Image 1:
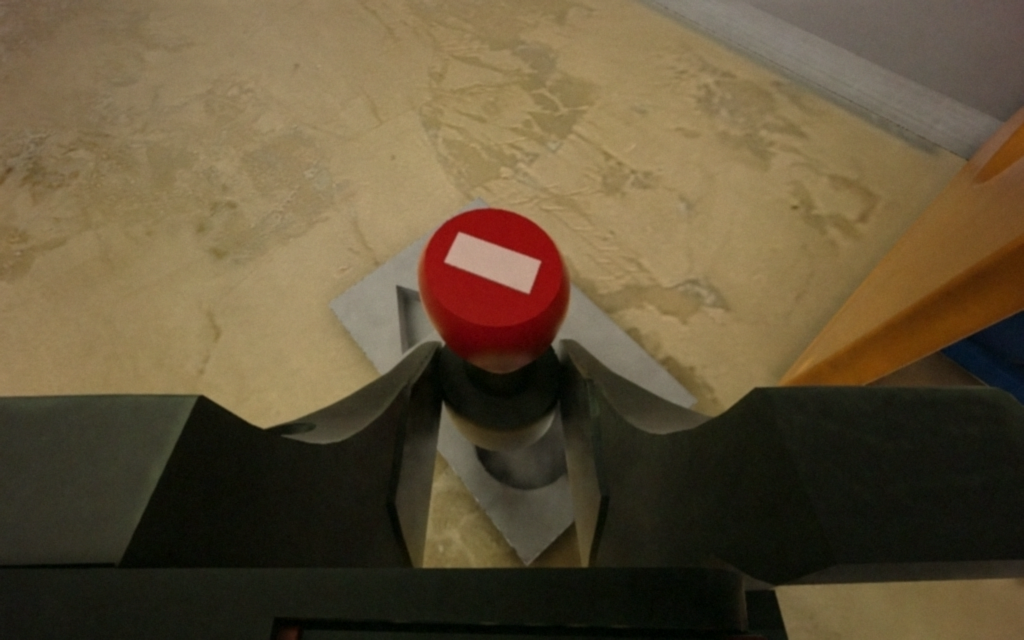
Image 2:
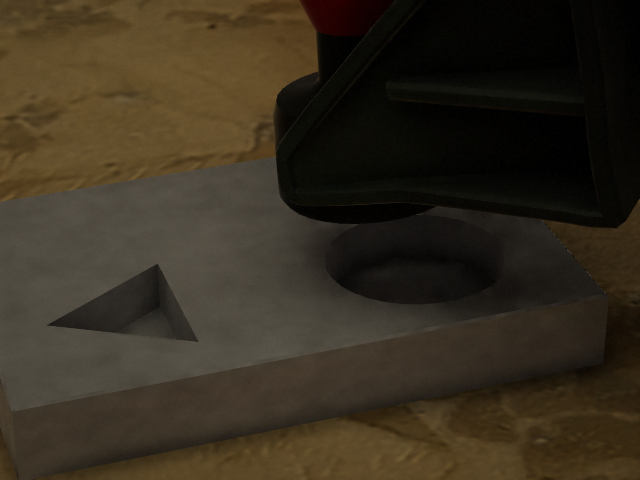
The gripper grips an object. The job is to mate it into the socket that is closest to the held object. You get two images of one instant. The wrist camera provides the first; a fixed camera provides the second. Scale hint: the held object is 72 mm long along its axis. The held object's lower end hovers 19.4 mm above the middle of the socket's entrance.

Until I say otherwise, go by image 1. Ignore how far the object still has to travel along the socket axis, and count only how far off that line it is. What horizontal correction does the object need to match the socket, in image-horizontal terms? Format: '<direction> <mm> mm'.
right 6.6 mm
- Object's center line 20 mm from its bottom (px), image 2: (364, 102)
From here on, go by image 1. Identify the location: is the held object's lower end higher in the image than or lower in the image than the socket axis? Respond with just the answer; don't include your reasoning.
Higher
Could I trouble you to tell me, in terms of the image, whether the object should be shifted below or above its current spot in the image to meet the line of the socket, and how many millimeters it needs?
Below, 8.5 mm
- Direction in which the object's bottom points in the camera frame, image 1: [0.02, 0.51, 0.86]
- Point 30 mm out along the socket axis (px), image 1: (517, 412)
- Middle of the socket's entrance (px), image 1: (522, 432)
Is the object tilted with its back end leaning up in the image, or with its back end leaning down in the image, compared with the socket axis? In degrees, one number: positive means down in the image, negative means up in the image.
-6
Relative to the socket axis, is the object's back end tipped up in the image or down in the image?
Up
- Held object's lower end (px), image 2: (371, 188)
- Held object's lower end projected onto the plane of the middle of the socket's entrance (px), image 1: (504, 409)
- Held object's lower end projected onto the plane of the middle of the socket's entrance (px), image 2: (370, 265)
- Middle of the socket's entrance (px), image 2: (416, 258)
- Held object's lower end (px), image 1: (499, 395)
